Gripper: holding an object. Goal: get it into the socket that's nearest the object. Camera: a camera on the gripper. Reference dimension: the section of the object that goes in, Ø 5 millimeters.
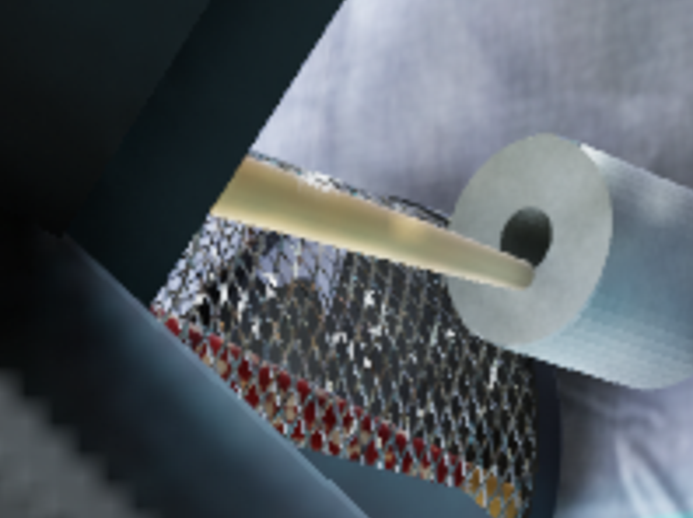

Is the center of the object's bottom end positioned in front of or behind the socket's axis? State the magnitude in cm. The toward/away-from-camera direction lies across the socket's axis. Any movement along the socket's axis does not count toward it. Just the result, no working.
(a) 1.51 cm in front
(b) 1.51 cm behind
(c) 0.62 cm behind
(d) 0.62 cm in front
d
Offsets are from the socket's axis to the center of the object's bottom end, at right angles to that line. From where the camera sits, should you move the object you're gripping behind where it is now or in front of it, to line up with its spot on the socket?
Behind
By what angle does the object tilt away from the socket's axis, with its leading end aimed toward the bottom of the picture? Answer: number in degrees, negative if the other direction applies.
-1
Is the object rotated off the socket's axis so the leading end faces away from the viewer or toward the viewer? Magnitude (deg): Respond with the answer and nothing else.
16 degrees away
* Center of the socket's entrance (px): (525,239)
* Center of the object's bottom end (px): (523,276)
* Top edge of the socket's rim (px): (537,207)
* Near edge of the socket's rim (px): (549,248)
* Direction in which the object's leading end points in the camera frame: [0.43, 0.13, 0.89]
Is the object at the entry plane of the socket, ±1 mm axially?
No
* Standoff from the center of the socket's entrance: 0.49 cm
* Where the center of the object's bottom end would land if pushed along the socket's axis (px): (547,284)
